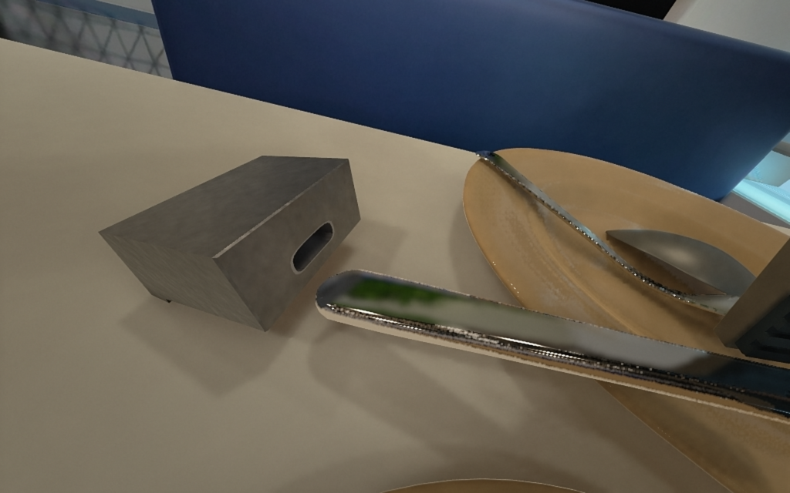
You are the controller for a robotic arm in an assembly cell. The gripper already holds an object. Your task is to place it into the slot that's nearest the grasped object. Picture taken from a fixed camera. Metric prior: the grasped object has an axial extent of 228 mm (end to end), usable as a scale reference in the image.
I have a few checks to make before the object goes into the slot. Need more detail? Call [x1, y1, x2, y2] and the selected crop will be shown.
[160, 3, 650, 493]
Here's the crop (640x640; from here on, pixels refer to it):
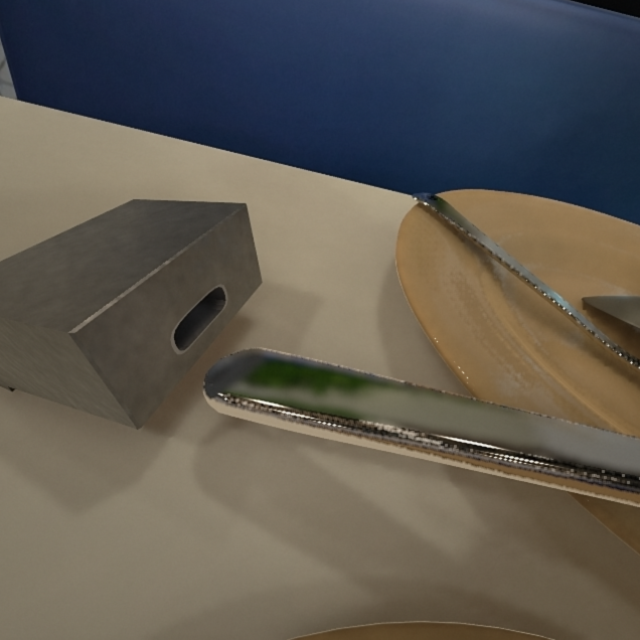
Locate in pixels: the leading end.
(214, 370)
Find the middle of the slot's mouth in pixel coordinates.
(202, 315)
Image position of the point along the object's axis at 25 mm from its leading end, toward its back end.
(319, 395)
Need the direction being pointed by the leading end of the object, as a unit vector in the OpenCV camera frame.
[-0.93, -0.15, 0.33]
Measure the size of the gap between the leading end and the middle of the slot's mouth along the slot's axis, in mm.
8.1 mm
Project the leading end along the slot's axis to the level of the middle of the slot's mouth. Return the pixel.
(185, 363)
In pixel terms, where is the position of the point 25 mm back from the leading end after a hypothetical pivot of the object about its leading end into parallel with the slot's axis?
(319, 394)
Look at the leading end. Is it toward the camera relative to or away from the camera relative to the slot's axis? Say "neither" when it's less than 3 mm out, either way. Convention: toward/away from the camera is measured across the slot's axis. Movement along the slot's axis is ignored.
neither
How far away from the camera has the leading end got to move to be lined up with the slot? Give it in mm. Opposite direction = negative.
1.7
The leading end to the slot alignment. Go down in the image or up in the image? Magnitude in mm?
up, 11.8 mm
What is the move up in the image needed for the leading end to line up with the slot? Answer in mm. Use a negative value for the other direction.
11.8
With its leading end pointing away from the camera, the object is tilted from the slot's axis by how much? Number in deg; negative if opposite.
0.8
